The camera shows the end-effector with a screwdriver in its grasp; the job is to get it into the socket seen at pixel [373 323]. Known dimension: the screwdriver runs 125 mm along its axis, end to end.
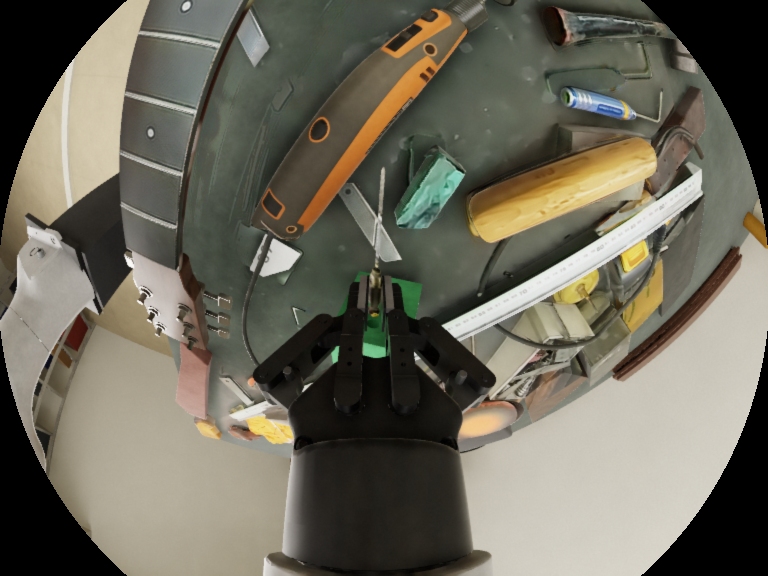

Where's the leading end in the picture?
[373, 314]
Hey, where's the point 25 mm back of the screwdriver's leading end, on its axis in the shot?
[374, 294]
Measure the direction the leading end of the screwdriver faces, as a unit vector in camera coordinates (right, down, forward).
[-0.06, 0.67, 0.74]
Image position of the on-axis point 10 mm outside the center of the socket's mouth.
[373, 315]
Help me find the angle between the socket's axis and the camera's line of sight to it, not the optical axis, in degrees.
39
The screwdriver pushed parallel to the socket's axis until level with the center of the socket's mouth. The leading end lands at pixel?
[373, 314]
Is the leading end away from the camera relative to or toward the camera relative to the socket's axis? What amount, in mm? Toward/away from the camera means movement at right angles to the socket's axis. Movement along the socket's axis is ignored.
10 mm away
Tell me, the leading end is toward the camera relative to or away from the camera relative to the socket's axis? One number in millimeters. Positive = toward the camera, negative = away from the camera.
-10
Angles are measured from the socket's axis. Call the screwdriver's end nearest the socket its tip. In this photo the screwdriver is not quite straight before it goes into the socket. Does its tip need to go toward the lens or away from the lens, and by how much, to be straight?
Toward the lens, 5°
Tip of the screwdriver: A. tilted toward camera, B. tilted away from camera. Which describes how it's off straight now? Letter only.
B
